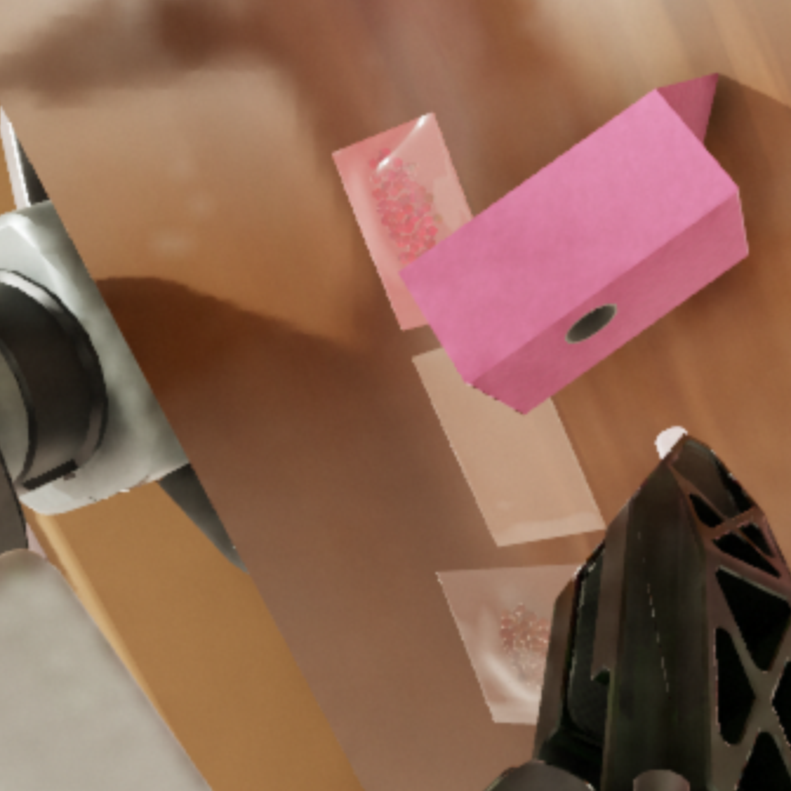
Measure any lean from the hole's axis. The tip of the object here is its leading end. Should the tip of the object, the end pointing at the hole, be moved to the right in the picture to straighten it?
No

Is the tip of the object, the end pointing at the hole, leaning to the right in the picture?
Yes

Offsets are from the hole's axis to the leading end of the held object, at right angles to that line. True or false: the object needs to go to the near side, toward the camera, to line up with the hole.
True

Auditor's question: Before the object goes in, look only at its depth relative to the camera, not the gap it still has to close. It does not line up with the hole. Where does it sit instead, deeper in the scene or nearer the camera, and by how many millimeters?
Deeper in the scene, 5.0 mm

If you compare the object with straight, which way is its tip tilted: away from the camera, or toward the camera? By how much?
Away from the camera, 13 degrees
